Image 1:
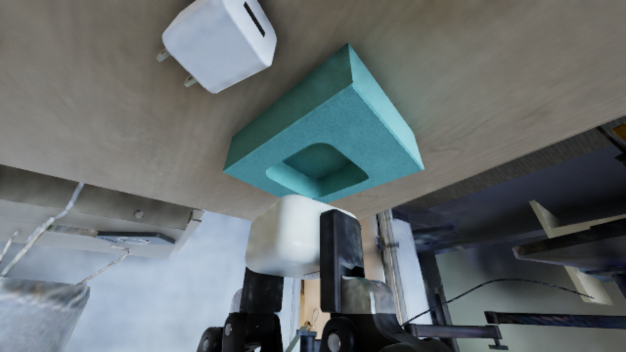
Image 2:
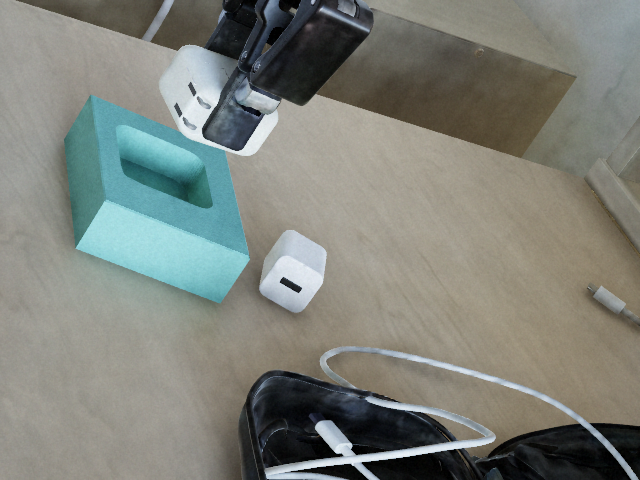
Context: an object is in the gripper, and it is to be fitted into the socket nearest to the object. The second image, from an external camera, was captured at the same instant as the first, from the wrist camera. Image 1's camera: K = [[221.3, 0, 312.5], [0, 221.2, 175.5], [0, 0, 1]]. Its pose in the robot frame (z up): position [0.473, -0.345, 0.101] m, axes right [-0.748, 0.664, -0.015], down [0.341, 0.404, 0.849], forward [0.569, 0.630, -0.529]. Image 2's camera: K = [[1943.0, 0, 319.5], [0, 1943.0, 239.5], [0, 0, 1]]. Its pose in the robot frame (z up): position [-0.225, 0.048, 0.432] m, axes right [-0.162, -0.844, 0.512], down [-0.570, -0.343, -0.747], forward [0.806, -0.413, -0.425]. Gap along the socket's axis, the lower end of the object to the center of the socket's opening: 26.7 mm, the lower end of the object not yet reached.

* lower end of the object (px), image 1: (303, 215)
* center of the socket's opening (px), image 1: (316, 175)
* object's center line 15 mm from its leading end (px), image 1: (302, 242)
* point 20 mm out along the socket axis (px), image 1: (316, 205)
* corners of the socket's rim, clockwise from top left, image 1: (259, 173), (322, 137), (372, 178), (312, 200)
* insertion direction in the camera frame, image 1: [0.02, -0.85, 0.53]
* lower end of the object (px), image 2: (202, 123)
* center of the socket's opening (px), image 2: (164, 166)
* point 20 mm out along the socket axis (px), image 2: (184, 133)
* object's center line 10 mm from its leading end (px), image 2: (213, 107)
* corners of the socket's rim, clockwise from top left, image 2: (114, 119), (202, 156), (214, 213), (122, 176)
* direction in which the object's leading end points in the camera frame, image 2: [-0.54, 0.73, 0.42]
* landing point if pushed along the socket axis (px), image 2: (175, 166)
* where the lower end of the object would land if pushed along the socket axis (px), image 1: (305, 173)
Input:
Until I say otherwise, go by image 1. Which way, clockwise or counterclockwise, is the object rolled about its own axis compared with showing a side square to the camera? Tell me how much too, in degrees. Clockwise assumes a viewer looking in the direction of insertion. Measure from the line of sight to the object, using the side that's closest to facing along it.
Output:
32° clockwise
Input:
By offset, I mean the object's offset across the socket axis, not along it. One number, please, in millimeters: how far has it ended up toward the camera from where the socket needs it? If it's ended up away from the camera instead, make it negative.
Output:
+2.3 mm
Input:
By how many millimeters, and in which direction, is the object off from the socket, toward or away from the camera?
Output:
2.3 mm toward the camera
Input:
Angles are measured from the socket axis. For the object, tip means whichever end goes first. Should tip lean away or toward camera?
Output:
toward
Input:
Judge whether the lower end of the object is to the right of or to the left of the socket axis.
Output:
left
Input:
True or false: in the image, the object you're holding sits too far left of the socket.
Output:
True
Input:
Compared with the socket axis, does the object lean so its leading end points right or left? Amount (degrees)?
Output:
1° right
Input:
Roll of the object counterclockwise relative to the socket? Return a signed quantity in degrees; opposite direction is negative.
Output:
14
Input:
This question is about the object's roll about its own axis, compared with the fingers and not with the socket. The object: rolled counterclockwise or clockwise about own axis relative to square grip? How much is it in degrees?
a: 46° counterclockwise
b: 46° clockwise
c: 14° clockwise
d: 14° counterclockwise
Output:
d
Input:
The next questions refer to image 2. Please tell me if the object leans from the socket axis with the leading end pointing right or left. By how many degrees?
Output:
2° left
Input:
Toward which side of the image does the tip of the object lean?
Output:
Left
